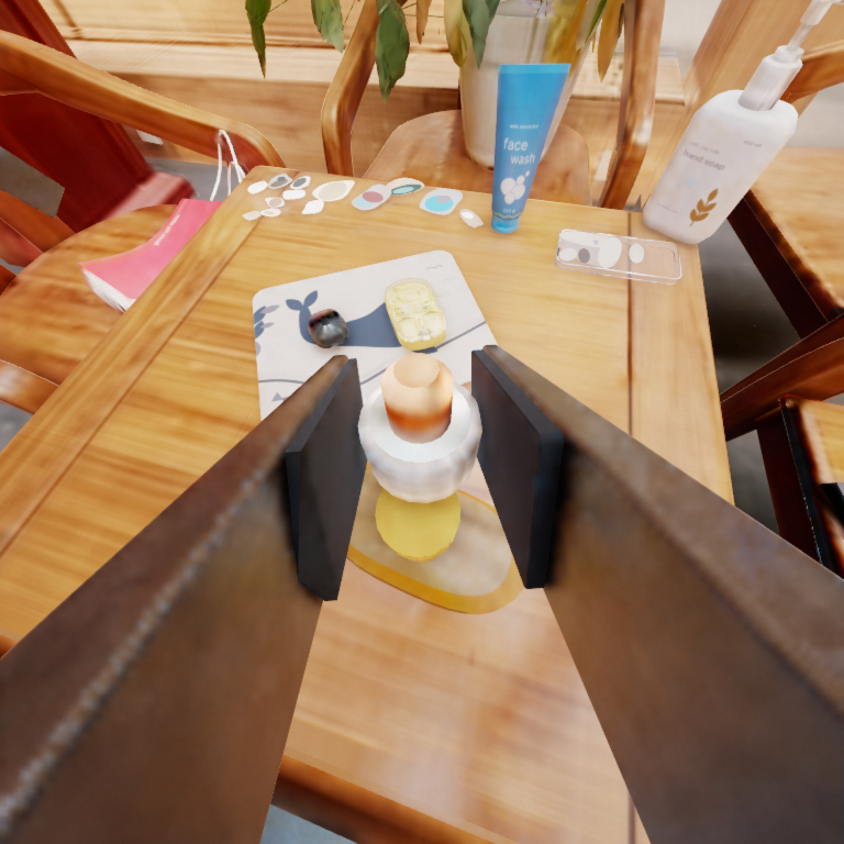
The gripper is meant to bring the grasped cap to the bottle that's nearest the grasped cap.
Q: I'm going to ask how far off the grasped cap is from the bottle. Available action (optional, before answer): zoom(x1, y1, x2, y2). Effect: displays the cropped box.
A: zoom(240, 320, 560, 640)
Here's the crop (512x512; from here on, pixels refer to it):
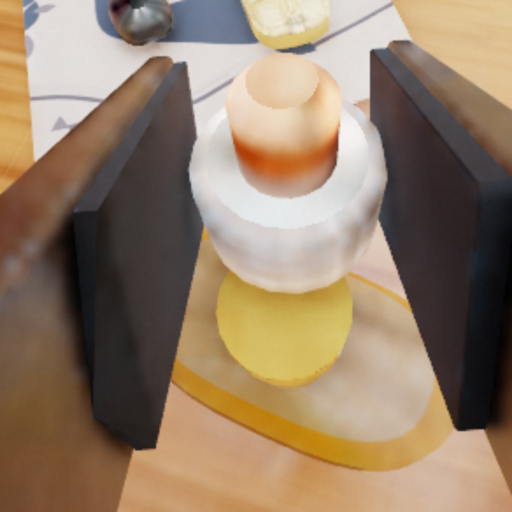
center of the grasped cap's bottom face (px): (291, 211)
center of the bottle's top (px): (284, 306)
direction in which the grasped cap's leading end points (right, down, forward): [0.04, 0.53, 0.85]
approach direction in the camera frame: [0.04, 0.45, 0.89]
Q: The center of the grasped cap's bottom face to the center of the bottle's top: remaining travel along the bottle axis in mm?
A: Unclear when looking along the axis: roughly 2 to 13 mm. A side view would help.
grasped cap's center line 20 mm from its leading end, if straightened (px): (286, 161)
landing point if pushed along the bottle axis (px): (293, 225)
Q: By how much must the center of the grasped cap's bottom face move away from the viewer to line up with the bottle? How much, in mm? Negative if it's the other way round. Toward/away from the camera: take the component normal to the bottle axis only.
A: -15.3
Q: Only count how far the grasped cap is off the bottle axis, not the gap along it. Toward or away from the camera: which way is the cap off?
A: Away from the camera
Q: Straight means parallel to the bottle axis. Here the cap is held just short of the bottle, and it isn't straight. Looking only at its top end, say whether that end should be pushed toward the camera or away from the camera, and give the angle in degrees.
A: Toward the camera, 5.5°
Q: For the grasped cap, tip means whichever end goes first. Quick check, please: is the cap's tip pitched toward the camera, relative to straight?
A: Yes
